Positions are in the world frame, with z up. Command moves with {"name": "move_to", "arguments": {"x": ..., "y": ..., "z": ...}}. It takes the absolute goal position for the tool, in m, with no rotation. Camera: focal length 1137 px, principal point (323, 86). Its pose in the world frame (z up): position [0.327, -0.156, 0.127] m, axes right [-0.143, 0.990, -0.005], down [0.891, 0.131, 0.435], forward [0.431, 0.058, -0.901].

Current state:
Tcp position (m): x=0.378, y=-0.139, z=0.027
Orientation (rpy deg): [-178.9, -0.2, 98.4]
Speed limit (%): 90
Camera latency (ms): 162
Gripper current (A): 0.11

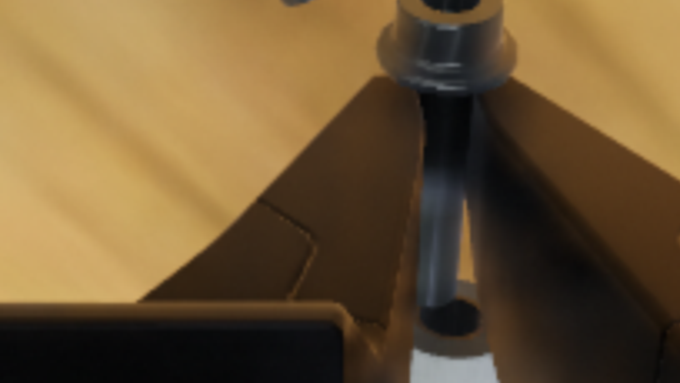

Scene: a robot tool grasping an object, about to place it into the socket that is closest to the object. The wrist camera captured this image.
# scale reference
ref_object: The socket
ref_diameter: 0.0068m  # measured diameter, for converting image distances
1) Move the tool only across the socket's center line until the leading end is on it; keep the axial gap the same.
{"name": "move_to", "arguments": {"x": 0.378, "y": -0.137, "z": 0.027}}

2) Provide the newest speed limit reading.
90%

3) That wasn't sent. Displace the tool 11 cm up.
{"name": "move_to", "arguments": {"x": 0.378, "y": -0.139, "z": 0.137}}
